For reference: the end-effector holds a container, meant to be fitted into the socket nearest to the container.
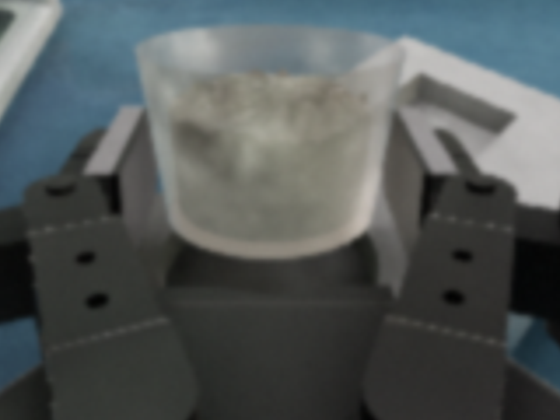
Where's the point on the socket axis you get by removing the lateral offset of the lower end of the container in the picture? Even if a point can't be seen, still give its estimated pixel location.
(270,233)
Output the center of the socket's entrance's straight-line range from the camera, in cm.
16.4 cm
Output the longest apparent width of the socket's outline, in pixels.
219
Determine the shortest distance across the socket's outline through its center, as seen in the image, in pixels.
170
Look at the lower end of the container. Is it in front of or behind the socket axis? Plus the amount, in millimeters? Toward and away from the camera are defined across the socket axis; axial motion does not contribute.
6 mm behind
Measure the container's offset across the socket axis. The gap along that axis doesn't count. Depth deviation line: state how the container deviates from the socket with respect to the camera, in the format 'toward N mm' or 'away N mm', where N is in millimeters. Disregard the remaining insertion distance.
away 6 mm
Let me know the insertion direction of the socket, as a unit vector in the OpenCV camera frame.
[-0.03, 0.85, 0.52]
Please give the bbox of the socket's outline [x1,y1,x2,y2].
[159, 184, 378, 355]
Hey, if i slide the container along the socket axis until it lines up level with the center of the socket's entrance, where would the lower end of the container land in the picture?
(269,238)
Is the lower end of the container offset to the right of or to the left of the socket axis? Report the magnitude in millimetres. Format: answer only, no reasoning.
0 mm
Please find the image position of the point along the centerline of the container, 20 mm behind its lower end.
(270,132)
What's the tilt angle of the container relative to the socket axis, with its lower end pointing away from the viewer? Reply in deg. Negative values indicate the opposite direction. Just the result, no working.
-20
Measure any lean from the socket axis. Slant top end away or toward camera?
toward
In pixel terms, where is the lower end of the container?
(270,213)
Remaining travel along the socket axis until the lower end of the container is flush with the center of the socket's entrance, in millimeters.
8 mm
